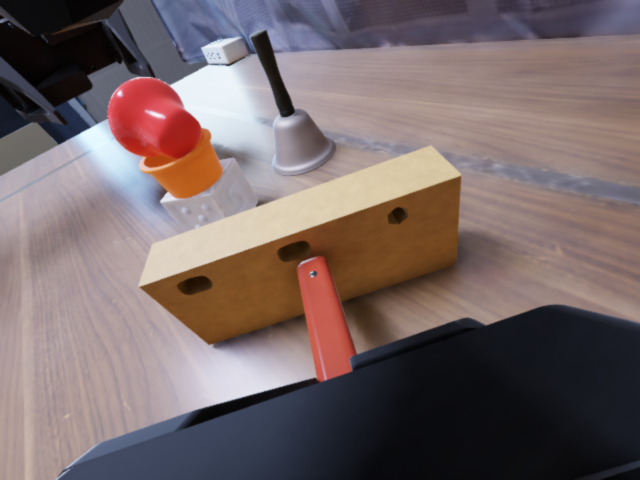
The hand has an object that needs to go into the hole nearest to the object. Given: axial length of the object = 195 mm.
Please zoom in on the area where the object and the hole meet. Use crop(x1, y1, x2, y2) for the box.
crop(230, 230, 380, 380)
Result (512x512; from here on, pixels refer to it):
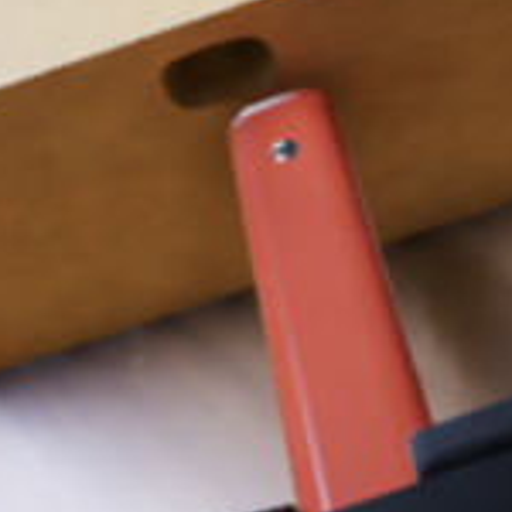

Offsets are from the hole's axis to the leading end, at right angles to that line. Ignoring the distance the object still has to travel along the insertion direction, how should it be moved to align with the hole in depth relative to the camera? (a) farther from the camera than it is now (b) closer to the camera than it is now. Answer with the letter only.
b

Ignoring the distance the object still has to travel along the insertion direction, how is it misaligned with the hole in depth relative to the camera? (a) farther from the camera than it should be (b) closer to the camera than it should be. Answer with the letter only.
a

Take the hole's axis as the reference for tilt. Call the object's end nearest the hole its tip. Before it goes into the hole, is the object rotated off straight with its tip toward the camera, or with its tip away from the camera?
It's rotated with its tip away from the camera.

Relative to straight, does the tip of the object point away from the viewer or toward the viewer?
away
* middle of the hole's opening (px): (219, 73)
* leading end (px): (279, 112)
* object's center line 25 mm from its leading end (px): (309, 231)
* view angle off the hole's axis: 44°
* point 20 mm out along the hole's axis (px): (236, 171)
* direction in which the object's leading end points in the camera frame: [-0.19, -0.61, 0.77]
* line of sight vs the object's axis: 43°
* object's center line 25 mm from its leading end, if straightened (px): (308, 239)
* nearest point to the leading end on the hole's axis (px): (221, 85)
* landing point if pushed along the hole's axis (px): (277, 100)
